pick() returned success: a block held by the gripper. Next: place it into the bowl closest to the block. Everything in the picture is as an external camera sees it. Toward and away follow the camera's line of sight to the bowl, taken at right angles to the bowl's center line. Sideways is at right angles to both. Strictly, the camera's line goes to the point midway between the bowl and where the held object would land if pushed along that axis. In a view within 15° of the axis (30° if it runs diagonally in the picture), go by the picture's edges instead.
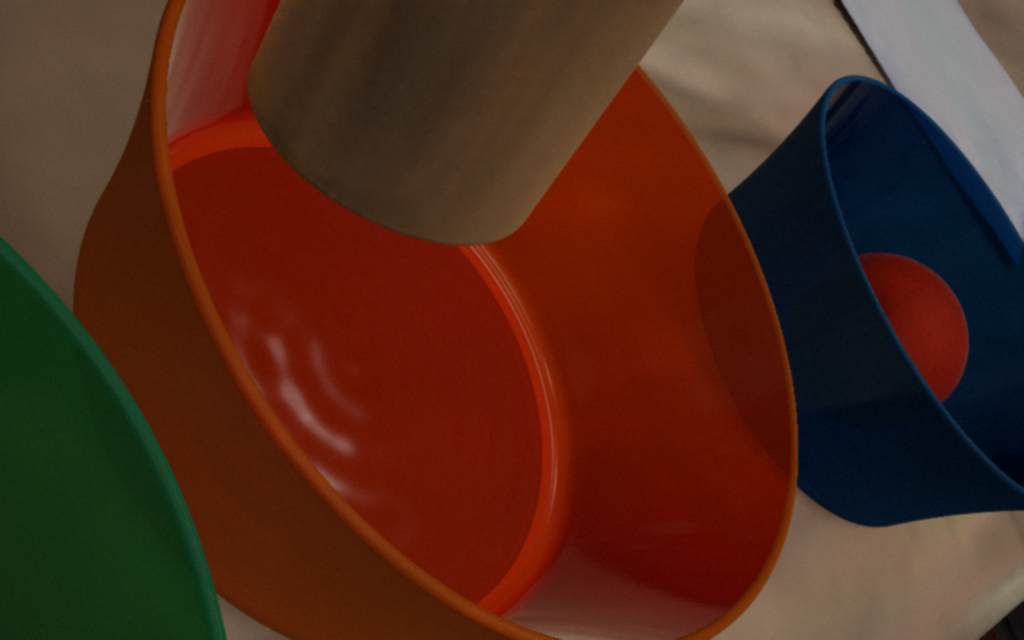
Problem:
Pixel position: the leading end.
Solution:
(393, 139)
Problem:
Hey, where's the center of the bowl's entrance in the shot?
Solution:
(542, 241)
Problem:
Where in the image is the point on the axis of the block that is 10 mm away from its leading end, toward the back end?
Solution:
(428, 76)
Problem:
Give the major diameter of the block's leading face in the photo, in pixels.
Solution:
312
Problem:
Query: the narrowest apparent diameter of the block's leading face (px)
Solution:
157
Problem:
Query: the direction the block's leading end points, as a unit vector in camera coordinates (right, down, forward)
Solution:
[-0.48, 0.67, 0.57]
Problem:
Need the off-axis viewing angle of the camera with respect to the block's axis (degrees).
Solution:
60
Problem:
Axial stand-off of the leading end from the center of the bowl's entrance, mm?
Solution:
6.9 mm
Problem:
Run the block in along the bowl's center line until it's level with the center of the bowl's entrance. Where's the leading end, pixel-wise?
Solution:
(361, 168)
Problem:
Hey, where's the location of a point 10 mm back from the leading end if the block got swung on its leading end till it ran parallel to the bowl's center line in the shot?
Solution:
(443, 95)
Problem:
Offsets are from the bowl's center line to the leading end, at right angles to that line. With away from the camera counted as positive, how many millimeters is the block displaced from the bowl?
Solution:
-22.2 mm
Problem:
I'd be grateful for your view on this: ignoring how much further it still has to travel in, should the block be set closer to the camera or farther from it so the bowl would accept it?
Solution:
farther
